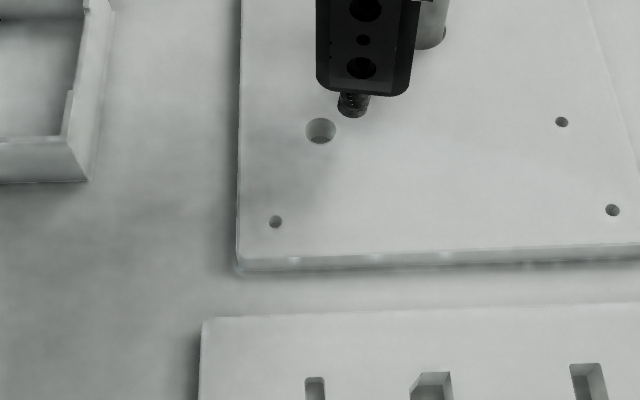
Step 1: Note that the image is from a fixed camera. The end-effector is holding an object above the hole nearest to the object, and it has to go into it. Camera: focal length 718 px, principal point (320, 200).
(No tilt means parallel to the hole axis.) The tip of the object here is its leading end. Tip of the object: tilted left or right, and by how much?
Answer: Left by 7.9°
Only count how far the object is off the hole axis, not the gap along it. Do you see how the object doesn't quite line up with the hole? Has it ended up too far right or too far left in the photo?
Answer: It's ended up too far right.
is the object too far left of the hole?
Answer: no
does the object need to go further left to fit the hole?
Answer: yes
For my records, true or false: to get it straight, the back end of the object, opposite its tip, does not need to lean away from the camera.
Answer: True
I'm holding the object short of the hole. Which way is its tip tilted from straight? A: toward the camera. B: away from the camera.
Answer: A
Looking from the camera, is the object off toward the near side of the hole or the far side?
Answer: Near side
